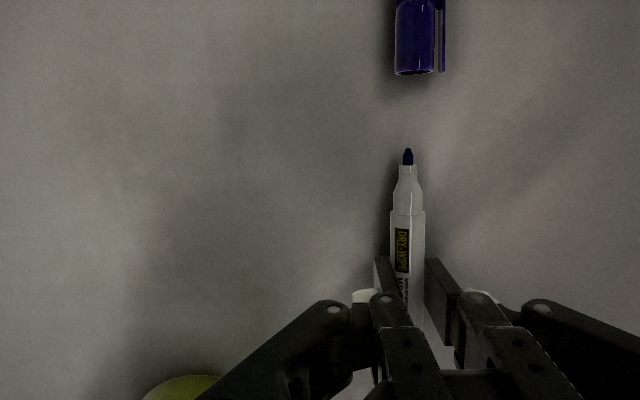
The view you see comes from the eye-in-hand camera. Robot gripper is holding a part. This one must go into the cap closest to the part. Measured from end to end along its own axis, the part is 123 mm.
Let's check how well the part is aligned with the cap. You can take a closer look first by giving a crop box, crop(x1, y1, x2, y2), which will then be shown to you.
crop(280, 10, 490, 220)
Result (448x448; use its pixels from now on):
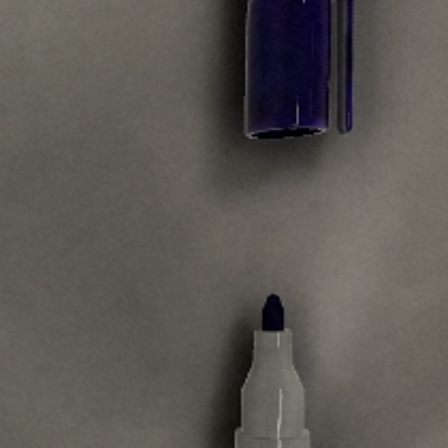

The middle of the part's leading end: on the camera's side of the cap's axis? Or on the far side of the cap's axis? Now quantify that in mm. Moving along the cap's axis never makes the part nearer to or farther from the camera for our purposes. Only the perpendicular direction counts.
Can't tell exactly from this view: probably between 4.0 mm to the camera's side and 9.0 mm to the far side. I'd look again from closer, or from another side.

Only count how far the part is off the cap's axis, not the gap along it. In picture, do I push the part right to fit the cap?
Yes

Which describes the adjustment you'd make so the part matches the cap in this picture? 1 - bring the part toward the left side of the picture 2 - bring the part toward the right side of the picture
2

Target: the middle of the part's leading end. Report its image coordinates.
(273,293)

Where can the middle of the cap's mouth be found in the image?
(285,133)

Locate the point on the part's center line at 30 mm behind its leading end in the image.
(272,438)

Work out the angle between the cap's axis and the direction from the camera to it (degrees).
83°

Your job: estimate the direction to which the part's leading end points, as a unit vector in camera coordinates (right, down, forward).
[-0.04, -0.98, -0.19]

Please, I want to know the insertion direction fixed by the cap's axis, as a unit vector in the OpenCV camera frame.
[-0.03, -0.98, -0.21]

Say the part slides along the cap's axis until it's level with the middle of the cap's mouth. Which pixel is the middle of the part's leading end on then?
(276,133)
